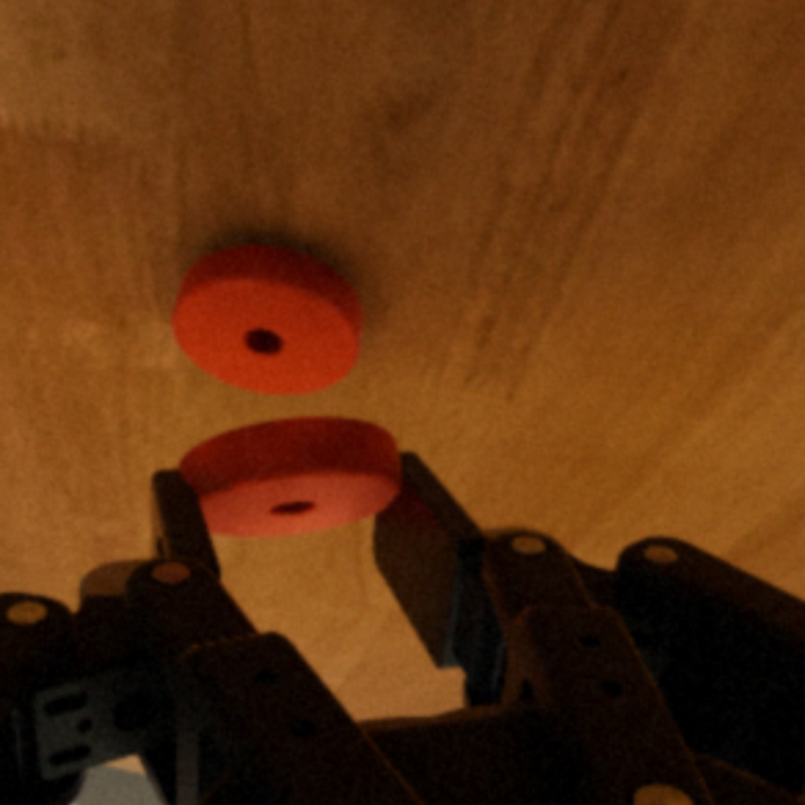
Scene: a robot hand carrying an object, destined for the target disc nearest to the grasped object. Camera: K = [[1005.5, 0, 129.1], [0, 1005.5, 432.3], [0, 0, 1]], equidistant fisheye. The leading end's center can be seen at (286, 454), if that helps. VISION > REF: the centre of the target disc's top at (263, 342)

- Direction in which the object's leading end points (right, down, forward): [-0.07, -0.93, 0.35]
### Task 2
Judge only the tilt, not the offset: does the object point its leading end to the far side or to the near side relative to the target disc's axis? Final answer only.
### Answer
Near side
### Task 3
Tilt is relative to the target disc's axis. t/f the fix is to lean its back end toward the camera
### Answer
true
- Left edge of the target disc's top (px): (169, 323)
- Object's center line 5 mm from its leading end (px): (289, 483)
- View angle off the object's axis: 72°
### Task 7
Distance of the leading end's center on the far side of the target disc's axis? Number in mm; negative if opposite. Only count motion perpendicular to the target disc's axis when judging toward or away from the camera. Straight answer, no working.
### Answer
-11.7
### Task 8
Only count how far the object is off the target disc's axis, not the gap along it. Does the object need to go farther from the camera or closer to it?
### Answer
Farther from the camera, by 11.7 mm.
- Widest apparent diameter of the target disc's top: 190 px
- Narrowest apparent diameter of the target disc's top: 113 px
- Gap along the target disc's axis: 30.5 mm
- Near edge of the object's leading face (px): (304, 413)
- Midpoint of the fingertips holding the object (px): (282, 508)
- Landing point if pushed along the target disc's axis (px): (313, 315)
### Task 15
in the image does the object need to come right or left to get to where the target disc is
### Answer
left
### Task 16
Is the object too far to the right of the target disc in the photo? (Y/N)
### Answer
Y
